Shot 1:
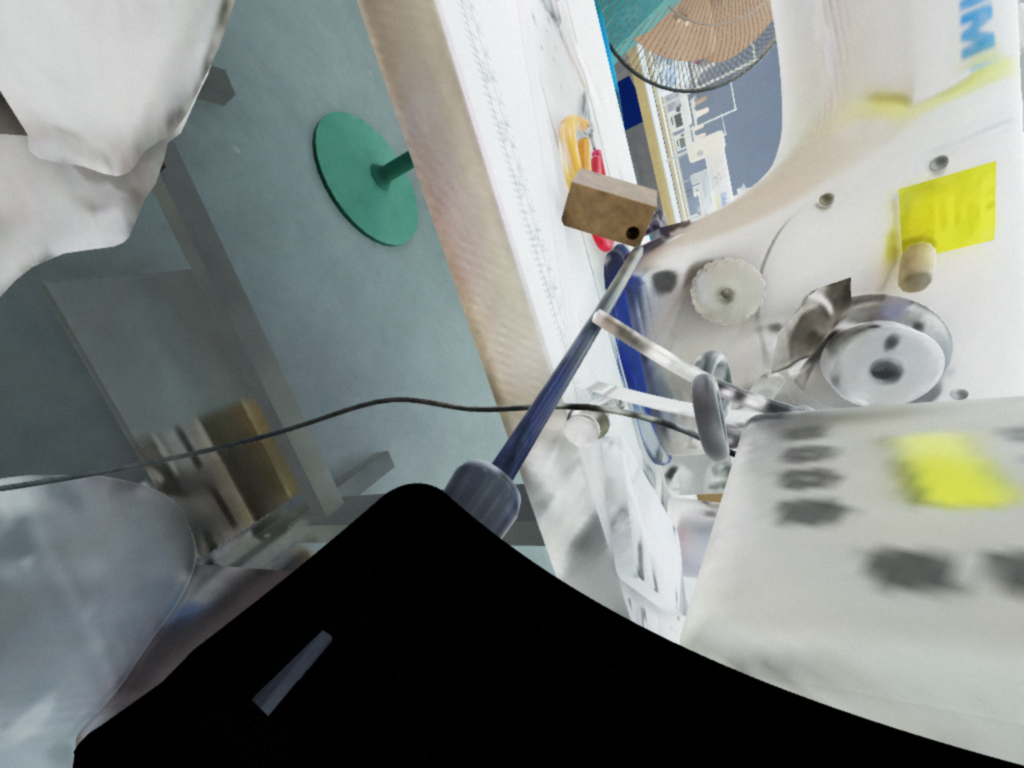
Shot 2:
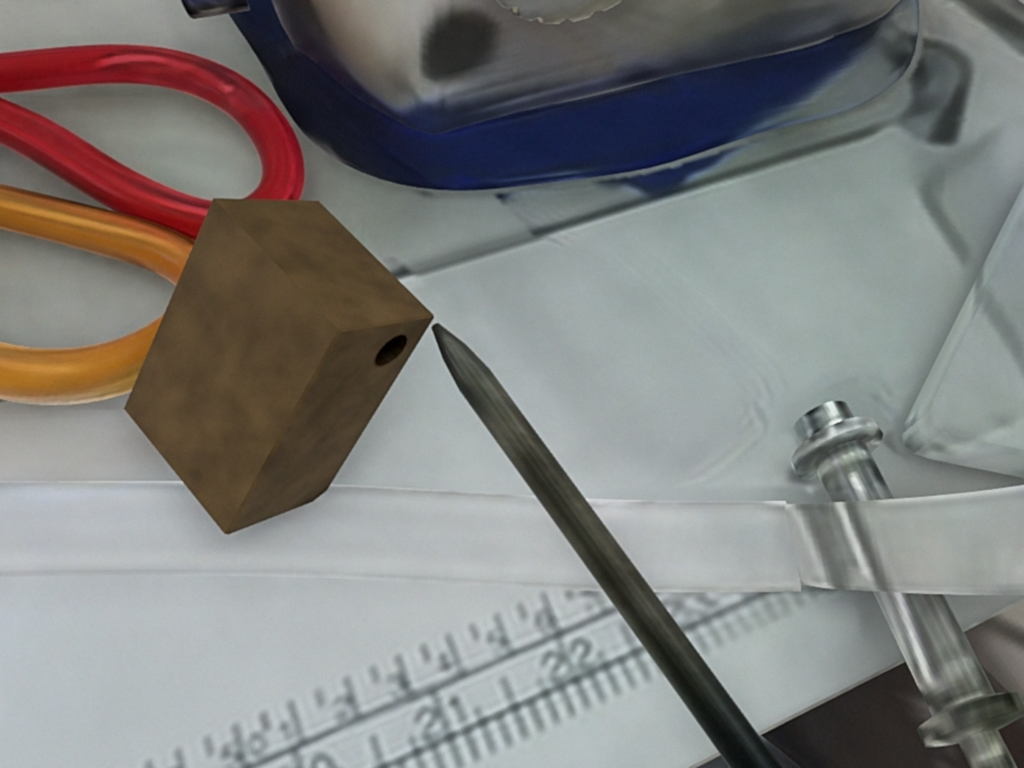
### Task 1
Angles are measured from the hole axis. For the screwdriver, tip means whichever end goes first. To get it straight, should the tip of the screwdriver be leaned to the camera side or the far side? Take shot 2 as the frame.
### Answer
Lean it 4° to the far side.

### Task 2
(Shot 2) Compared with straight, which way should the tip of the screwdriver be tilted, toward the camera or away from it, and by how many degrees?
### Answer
Away from the camera, 4°

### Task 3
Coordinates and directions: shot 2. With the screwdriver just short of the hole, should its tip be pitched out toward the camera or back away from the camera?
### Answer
Back away from the camera

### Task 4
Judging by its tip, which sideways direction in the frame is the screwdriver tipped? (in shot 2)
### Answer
Right

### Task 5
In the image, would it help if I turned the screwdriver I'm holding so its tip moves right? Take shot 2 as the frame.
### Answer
No

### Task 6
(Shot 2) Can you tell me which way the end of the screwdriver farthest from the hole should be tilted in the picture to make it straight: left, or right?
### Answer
Right

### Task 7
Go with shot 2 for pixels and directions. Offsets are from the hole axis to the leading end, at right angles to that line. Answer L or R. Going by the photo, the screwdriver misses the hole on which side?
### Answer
R

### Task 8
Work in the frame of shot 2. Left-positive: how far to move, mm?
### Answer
8 mm
